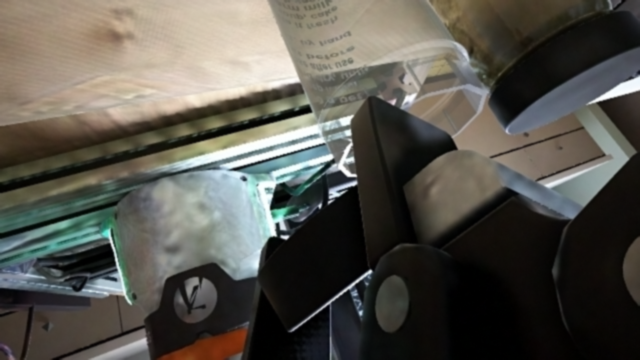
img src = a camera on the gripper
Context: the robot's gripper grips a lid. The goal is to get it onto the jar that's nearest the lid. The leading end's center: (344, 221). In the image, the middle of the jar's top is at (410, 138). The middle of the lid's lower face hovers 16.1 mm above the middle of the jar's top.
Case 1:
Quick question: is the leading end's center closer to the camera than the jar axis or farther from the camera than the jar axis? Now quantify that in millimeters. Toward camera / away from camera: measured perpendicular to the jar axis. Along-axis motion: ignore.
9.6 mm closer
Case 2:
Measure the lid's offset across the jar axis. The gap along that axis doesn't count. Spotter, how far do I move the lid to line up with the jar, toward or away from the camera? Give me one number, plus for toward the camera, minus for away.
-9.6 mm
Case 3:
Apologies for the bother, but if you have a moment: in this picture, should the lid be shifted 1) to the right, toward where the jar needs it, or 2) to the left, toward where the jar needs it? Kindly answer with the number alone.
1
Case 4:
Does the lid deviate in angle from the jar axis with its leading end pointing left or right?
Left
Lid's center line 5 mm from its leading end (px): (356, 237)
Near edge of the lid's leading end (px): (317, 211)
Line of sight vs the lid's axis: 80°
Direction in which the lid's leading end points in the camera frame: [-0.57, -0.75, 0.32]
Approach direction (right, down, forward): [-0.35, -0.87, 0.34]
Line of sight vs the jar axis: 70°
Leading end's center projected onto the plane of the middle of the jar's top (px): (322, 167)
